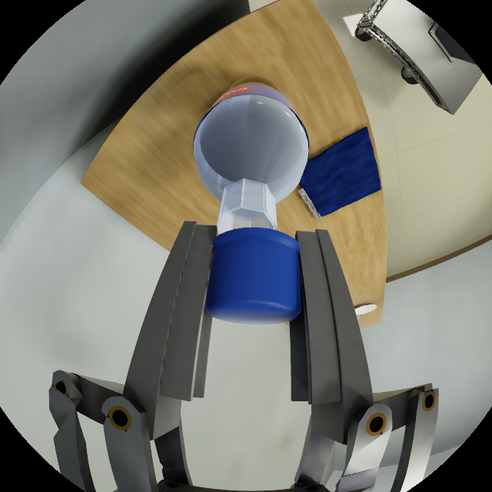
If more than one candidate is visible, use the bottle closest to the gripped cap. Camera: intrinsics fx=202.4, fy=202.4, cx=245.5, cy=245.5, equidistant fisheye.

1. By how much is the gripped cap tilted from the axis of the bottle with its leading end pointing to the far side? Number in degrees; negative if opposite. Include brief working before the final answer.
If it were straight, the gripped cap would be seen about 55° from end-on
It's seen about 62° from end-on
Its tail end leans 62 - 55 = 7° to the far side, so its leading end points to the near side
Answer: -7
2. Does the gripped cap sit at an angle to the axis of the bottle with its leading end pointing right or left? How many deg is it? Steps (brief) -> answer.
Leading end at x=255, y=254
20 mm back along its center line: x=252, y=309
If it were straight, that would be at x=253, y=307
The difference has a component of 0.2 px left
At about 3.14 px/mm, that's 0.2 / 3.14 = 0.1 mm
Its tail end leans asin(0.1 / 20) = 0° that way
Answer: 0°
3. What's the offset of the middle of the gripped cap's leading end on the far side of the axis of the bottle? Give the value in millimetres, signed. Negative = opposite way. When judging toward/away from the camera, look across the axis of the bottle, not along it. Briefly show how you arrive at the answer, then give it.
Leading end at x=255, y=254, bottle at x=245, y=228
Gap along the axis ≈ 18.9 mm
Pushed straight on, it lands at x=256, y=218
Its miss has a component of 11.0 px to the near side
Scale that way ≈ 1.58 px/mm
Offset = 11.0 / 1.58 = 7.0 mm
Answer: -7.0
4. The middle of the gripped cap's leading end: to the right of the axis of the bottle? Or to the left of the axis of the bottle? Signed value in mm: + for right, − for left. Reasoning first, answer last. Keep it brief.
Leading end at x=255, y=254, bottle at x=245, y=228
Gap along the axis ≈ 18.9 mm
Pushed straight on, it lands at x=256, y=218
Its miss has a component of 10.0 px right
Scale that way ≈ 2.3 px/mm
Offset = 10.0 / 2.3 = 4.3 mm
Answer: 4.3
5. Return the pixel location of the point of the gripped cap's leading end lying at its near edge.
x=257, y=227
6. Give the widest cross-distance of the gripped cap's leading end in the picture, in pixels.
93
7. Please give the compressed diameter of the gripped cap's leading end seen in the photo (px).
46
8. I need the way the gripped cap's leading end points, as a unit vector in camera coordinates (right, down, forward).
[0.05, -0.86, 0.51]
